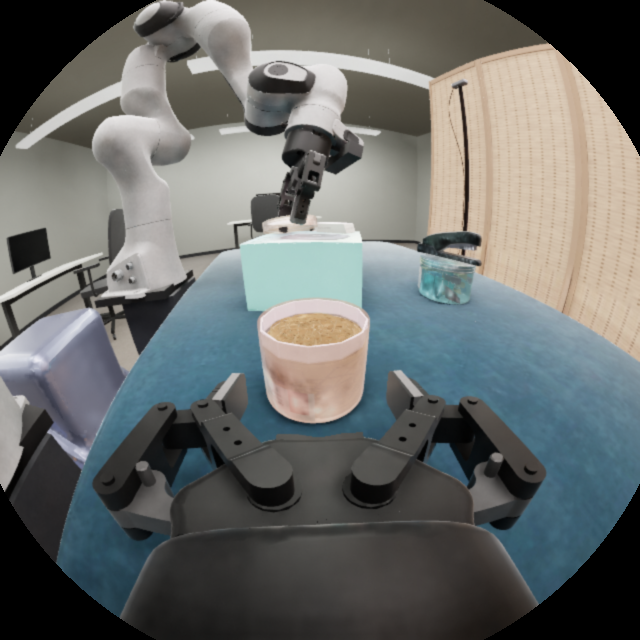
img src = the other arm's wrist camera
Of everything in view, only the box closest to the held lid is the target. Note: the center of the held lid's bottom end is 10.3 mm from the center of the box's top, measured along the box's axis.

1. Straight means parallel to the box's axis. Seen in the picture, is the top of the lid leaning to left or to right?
left
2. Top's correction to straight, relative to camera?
11° toward the camera.
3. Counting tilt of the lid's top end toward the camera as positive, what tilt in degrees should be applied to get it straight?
11°
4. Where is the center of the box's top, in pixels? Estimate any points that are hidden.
[308, 234]
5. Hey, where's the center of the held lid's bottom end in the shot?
[290, 229]
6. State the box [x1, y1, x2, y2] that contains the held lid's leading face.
[263, 224, 317, 233]
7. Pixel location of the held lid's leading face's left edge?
[263, 233]
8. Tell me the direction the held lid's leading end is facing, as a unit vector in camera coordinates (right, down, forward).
[0.11, 0.96, 0.25]
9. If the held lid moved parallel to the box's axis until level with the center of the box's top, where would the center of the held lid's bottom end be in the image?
[290, 236]
